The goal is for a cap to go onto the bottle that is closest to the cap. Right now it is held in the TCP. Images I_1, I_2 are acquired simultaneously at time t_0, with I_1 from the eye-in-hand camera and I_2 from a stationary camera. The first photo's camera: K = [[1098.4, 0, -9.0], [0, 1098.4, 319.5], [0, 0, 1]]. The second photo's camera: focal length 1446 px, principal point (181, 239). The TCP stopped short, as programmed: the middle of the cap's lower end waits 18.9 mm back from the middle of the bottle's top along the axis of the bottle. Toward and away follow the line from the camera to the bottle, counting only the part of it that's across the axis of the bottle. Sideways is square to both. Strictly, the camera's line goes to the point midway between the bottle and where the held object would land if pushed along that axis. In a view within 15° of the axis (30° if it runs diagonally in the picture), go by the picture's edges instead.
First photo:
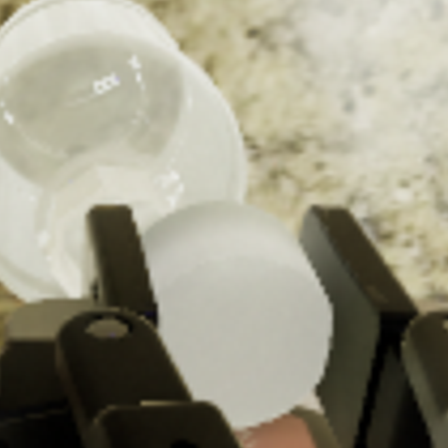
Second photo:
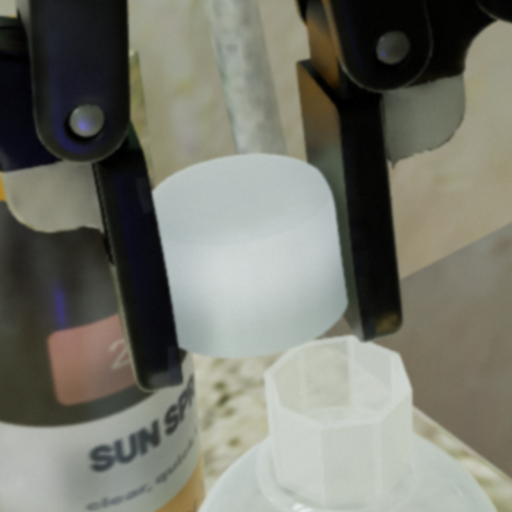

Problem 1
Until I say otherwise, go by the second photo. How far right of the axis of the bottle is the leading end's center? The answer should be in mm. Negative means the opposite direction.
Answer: -12.0
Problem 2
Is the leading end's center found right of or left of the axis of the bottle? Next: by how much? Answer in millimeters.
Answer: Left, 12.0 mm
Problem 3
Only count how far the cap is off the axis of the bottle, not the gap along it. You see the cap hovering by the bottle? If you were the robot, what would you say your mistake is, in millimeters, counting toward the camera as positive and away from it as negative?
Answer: +4.0 mm
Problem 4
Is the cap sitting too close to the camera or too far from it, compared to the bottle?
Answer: Too close
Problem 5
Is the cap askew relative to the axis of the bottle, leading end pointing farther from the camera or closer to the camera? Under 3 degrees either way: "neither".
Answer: Closer
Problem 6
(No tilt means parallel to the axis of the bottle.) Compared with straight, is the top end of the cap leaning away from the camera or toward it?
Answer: Away
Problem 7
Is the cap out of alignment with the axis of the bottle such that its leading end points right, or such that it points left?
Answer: Right
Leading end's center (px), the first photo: (211, 287)
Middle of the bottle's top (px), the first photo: (118, 254)
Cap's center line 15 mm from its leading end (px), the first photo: (229, 336)
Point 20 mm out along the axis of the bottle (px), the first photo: (128, 295)
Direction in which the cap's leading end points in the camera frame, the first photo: [0.00, -0.48, 0.88]
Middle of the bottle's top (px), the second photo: (336, 380)
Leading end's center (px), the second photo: (252, 305)
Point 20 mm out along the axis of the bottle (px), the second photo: (330, 278)
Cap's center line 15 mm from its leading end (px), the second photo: (238, 217)
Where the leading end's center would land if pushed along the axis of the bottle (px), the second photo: (260, 402)
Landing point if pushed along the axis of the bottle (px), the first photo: (193, 249)
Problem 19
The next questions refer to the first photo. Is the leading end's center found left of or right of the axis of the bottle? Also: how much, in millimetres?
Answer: Right, 12.1 mm
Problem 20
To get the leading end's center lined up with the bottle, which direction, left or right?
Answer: Left
